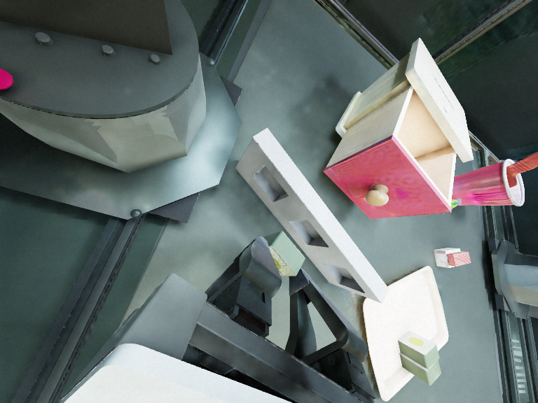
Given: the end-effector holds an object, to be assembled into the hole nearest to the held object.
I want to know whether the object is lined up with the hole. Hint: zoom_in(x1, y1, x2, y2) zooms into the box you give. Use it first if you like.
zoom_in(240, 180, 350, 290)
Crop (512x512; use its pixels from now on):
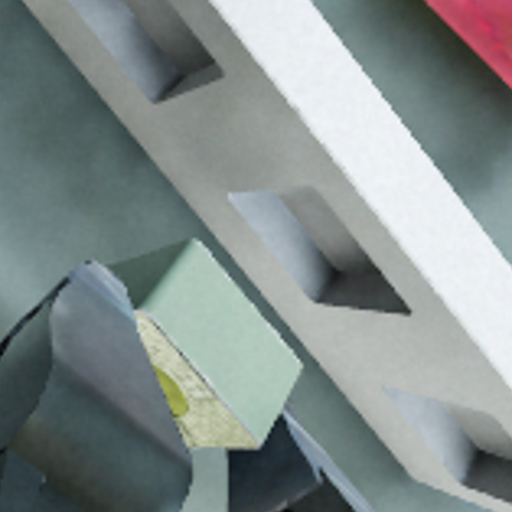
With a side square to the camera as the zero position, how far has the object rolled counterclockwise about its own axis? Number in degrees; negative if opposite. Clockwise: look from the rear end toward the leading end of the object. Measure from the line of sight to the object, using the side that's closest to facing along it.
-25.7
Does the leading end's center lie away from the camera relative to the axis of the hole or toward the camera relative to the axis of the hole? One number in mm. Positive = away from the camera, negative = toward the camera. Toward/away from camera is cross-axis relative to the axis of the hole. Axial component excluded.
-8.9
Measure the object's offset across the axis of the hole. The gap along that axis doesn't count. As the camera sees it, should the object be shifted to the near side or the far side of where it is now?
the far side
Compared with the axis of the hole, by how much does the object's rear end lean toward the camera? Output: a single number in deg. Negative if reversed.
14.0
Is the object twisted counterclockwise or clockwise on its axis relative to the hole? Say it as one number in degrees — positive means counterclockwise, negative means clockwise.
0.8
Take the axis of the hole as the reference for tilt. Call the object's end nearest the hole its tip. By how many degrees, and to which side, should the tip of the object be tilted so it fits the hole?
6.7° to the right
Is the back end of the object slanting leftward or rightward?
It slants rightward.
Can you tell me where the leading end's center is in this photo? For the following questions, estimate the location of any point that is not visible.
[198, 313]
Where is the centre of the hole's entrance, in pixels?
[313, 250]
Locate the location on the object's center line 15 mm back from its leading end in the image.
[163, 364]
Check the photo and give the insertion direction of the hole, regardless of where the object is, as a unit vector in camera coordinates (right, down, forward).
[0.68, -0.62, 0.40]
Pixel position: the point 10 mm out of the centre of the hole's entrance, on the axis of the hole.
[289, 279]
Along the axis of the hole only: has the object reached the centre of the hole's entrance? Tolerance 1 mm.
no
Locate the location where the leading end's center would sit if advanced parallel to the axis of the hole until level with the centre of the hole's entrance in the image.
[288, 209]
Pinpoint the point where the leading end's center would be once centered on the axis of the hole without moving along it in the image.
[226, 354]
